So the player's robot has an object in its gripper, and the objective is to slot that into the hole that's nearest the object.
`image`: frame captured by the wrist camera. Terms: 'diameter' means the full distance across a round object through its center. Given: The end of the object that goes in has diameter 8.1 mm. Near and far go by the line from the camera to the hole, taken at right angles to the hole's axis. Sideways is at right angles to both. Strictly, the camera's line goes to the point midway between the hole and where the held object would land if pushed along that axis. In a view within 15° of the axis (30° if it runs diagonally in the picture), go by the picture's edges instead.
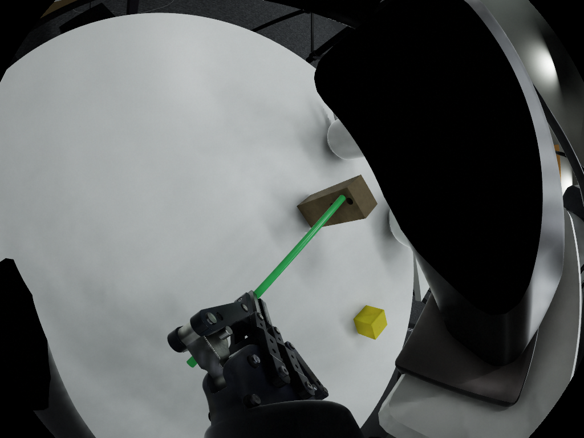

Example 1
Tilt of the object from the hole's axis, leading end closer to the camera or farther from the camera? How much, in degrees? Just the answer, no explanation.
3° closer
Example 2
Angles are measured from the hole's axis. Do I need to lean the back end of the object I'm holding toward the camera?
Yes.
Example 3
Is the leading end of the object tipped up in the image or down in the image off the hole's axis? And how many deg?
4° up
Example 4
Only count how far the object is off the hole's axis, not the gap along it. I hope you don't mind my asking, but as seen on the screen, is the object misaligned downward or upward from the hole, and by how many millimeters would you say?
Upward, 9.1 mm
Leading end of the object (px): [342, 197]
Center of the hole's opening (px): [349, 201]
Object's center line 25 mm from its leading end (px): [332, 210]
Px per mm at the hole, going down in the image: 0.8
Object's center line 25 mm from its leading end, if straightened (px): [331, 208]
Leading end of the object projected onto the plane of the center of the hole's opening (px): [344, 196]
